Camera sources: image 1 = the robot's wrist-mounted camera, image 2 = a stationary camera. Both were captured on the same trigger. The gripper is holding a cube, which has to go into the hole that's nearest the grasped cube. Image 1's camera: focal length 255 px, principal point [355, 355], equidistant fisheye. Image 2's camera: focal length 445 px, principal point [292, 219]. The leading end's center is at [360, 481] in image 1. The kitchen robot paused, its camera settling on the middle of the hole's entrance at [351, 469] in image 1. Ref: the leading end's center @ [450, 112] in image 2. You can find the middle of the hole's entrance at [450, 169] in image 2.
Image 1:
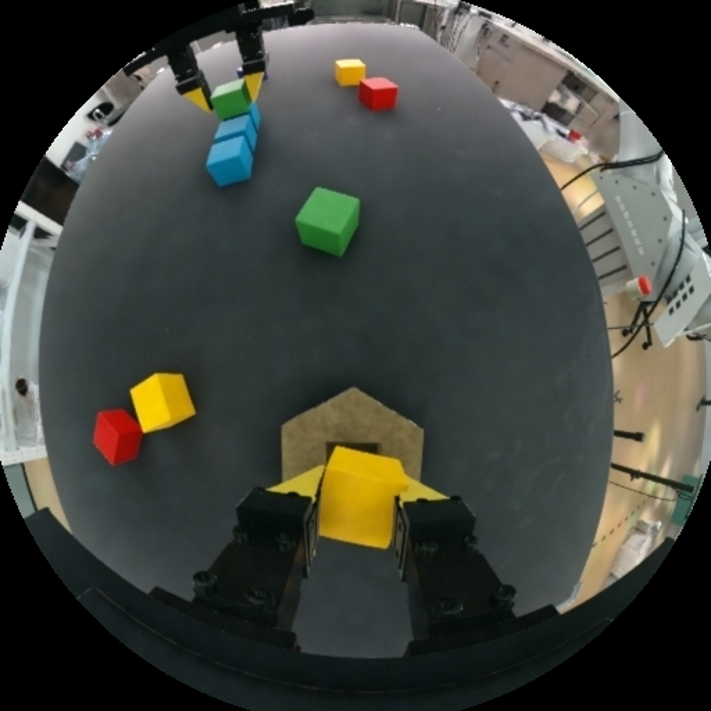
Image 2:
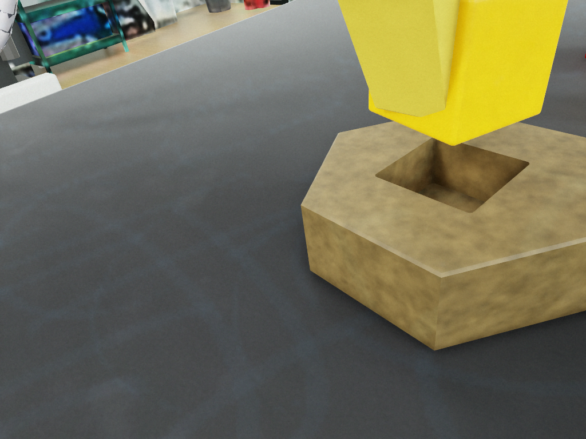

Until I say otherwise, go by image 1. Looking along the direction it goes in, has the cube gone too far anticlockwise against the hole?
No

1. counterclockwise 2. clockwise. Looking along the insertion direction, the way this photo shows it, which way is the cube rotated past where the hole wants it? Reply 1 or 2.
2

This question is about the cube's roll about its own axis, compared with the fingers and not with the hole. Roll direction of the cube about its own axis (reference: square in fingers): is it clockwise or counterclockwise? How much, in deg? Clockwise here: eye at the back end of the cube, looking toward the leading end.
11° clockwise

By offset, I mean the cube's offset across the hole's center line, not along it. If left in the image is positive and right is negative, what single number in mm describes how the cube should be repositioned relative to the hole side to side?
+4 mm

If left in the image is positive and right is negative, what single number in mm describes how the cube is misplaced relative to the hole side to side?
-4 mm

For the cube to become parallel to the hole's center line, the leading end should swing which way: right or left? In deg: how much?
4° left

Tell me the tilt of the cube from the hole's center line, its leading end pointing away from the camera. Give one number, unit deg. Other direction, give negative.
1

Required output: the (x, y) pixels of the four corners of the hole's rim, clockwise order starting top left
[323, 441], [381, 442], [378, 494], [322, 493]

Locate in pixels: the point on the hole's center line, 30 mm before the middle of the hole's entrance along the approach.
[352, 493]

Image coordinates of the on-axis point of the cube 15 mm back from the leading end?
[359, 495]

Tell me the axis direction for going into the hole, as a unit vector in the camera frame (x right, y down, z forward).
[-0.03, 0.09, 1.00]

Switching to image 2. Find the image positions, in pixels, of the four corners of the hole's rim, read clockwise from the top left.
[373, 175], [435, 135], [531, 162], [471, 214]

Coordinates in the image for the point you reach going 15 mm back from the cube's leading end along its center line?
[457, 52]

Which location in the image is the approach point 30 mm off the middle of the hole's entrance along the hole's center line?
[460, 63]

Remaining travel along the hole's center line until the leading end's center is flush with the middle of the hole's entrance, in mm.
19 mm

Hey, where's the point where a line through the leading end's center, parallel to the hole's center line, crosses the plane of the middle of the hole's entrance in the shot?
[445, 175]

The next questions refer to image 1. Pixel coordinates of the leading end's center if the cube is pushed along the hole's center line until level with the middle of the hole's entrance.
[358, 468]

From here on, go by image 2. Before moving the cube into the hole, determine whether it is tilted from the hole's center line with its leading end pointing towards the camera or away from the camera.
towards

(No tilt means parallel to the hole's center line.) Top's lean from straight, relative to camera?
3° away from the camera.
